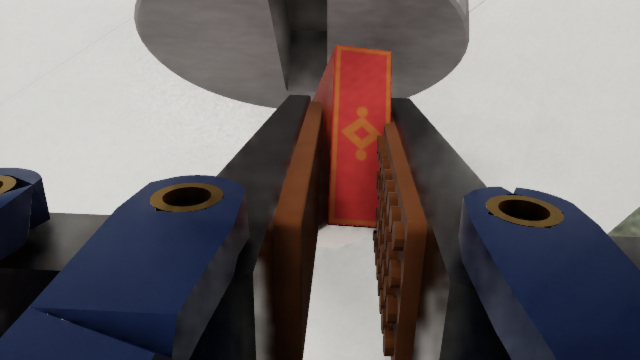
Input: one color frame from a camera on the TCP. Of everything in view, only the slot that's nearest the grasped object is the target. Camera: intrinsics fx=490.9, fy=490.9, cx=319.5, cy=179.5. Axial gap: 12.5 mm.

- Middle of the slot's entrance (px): (302, 53)
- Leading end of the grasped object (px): (339, 93)
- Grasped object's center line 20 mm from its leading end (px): (335, 182)
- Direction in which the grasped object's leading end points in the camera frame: [0.05, -0.97, 0.22]
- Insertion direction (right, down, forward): [0.04, -0.97, 0.23]
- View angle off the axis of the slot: 62°
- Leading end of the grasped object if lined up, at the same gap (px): (300, 103)
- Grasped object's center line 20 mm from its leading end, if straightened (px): (335, 182)
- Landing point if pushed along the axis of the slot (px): (341, 41)

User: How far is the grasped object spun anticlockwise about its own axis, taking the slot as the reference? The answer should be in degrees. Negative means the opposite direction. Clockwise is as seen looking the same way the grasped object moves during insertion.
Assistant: -10

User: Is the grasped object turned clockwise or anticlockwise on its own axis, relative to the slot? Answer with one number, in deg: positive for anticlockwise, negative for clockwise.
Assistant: -10

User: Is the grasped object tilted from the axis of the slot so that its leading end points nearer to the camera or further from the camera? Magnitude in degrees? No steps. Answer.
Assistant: 1° nearer

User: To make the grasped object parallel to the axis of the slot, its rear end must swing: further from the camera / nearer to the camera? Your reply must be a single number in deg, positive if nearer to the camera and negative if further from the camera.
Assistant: 1

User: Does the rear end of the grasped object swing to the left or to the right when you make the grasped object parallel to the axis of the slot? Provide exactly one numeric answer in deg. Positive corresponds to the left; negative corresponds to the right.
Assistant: 0

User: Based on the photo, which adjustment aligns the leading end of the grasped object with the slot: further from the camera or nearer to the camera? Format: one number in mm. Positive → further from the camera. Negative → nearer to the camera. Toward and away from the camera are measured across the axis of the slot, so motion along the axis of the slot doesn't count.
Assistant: 7

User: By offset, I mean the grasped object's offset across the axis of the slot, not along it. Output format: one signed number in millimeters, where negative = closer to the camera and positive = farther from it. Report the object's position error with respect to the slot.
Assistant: -7
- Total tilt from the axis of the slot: 1°
